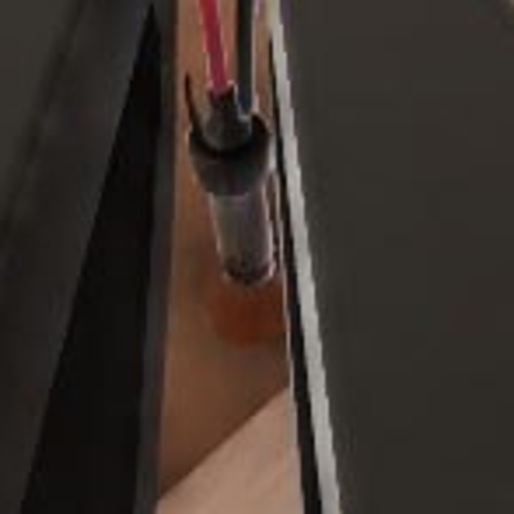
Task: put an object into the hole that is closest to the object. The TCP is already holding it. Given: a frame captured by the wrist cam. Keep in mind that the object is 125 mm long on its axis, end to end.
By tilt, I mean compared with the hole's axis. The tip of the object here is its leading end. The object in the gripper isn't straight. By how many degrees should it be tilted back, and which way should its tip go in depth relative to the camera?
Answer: 10.9°, tip away from the camera
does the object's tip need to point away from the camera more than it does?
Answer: yes
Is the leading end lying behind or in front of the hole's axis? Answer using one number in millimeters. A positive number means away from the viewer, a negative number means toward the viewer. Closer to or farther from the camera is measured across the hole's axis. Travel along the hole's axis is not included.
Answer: 0.9
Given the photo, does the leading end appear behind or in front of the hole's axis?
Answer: Behind
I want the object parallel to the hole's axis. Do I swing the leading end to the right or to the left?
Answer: Right
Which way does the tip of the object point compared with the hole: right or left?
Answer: Left
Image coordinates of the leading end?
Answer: (249, 272)
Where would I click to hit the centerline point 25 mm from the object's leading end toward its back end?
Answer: (213, 15)
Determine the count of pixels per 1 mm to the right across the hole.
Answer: 13.7
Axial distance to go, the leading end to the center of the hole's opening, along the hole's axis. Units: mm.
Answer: 2.8 mm
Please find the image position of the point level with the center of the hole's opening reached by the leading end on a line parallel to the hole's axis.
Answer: (253, 290)
